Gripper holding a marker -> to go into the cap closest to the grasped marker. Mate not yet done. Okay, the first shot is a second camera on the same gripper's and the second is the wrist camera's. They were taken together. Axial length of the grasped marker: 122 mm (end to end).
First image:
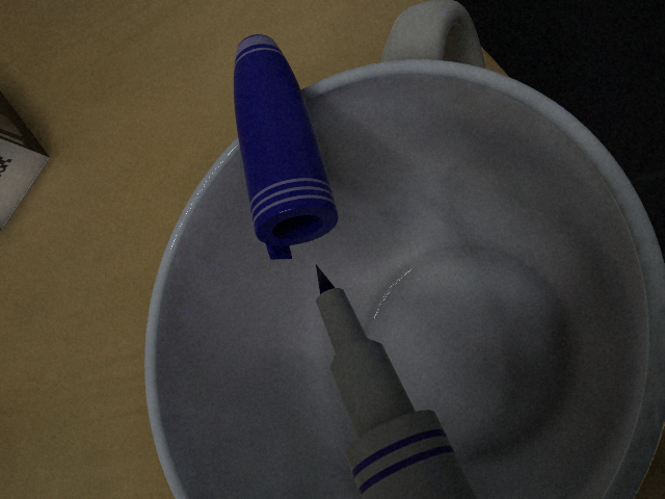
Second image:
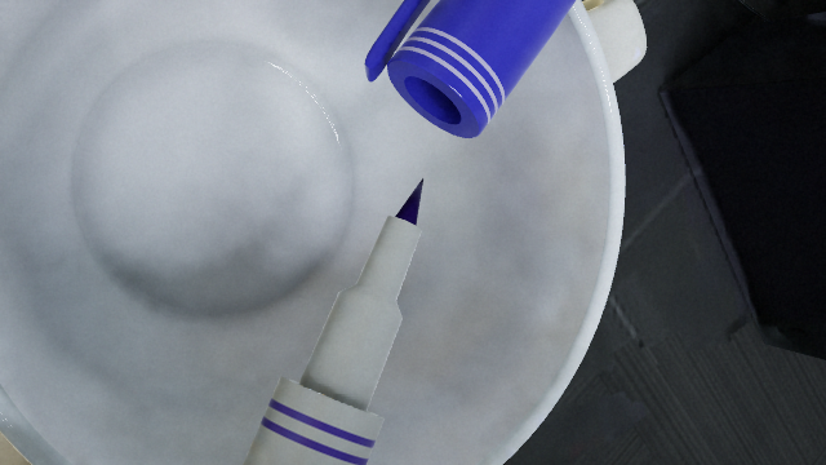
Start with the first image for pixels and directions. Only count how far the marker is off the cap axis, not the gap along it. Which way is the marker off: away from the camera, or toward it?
toward

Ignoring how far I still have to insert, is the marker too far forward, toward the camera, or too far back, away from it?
It's too far forward.

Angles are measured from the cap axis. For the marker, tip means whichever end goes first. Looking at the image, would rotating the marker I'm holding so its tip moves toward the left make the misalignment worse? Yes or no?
Yes

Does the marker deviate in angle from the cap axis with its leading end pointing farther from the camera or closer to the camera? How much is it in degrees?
11 deg farther

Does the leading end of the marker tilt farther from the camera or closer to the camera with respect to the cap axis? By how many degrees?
11 deg farther
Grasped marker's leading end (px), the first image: (315,263)
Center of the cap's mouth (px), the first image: (297,227)
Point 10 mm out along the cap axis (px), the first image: (307,270)
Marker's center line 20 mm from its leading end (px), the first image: (354,352)
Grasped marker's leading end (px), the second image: (424,176)
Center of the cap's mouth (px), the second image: (432,100)
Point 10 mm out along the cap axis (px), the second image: (394,149)
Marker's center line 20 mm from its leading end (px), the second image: (373,299)
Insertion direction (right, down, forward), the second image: [0.59, -0.78, 0.21]
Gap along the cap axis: 11.3 mm
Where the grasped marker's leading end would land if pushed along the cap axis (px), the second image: (467,119)
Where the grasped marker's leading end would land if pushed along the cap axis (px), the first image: (303,212)
